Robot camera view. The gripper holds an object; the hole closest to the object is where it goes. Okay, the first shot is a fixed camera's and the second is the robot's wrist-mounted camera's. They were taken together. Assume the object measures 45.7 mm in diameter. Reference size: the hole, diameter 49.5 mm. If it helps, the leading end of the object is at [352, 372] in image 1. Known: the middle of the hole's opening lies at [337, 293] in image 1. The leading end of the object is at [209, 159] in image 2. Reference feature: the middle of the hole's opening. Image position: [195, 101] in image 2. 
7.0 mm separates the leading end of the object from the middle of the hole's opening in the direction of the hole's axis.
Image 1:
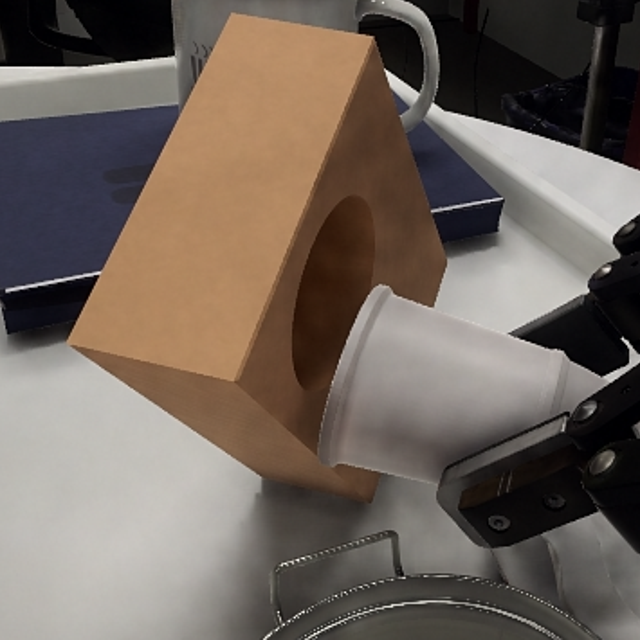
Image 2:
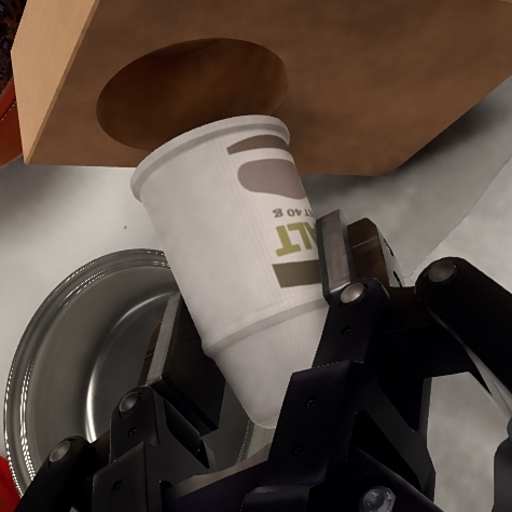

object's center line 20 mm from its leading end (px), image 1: [429, 394]
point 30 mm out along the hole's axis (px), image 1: [453, 317]
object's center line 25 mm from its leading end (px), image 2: [242, 240]
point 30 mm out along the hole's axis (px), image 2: [220, 206]
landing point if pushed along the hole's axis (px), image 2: [204, 137]
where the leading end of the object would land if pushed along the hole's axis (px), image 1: [325, 366]
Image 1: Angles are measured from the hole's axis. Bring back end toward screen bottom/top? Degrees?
Toward screen top, 4°
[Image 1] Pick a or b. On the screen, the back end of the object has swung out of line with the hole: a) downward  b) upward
a
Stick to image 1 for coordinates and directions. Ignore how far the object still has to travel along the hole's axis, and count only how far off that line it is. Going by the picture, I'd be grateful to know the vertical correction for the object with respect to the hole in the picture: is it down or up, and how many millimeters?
Up, 18.3 mm
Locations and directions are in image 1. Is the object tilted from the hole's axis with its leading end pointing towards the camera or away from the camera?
towards
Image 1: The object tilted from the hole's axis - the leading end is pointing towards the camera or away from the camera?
towards
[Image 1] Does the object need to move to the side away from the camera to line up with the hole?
No
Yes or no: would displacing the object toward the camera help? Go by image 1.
Yes
